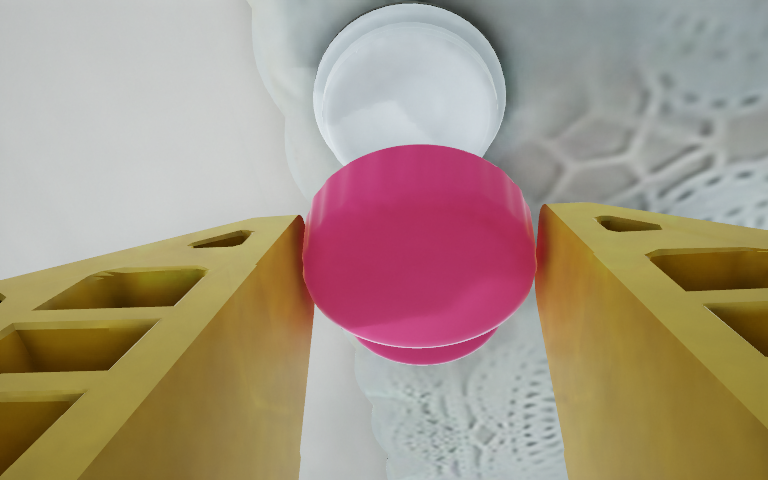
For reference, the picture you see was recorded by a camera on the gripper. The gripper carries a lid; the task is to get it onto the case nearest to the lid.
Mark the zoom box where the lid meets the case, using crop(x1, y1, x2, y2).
crop(120, 0, 580, 460)
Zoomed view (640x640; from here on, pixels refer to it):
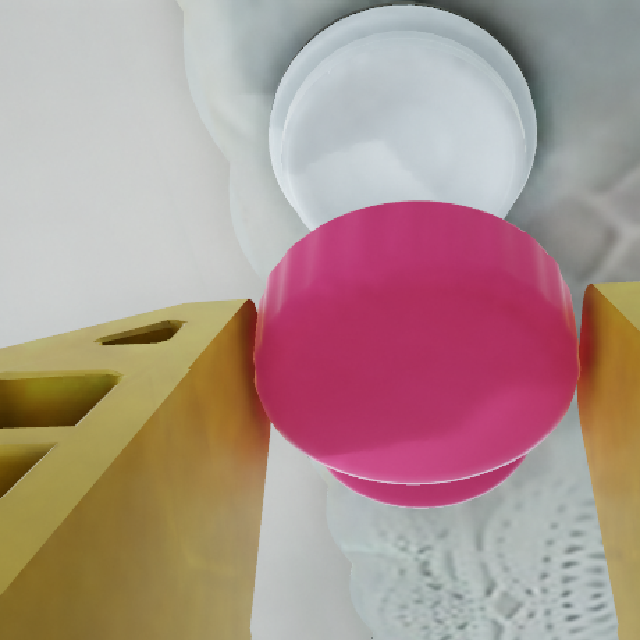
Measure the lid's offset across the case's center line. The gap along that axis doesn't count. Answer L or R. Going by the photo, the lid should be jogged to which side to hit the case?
L
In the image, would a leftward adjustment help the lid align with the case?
Yes
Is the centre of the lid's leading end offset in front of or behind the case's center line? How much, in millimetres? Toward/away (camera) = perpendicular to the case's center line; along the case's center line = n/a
behind, 5 mm
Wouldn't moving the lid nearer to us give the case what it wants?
Yes
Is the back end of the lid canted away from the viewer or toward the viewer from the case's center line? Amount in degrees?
away, 8.2 degrees
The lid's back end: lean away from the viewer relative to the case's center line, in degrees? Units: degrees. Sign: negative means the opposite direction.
8.2
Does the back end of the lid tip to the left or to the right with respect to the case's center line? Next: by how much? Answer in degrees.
left, 0.3 degrees
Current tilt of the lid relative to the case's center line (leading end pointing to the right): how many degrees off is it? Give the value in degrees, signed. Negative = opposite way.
0.3
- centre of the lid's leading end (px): (414, 324)
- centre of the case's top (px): (402, 167)
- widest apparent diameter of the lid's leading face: 314 px
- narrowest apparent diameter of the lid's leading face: 227 px
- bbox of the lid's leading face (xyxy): [258, 198, 572, 425]
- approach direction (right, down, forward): [0.02, -0.59, 0.81]
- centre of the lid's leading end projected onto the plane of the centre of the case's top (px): (409, 208)
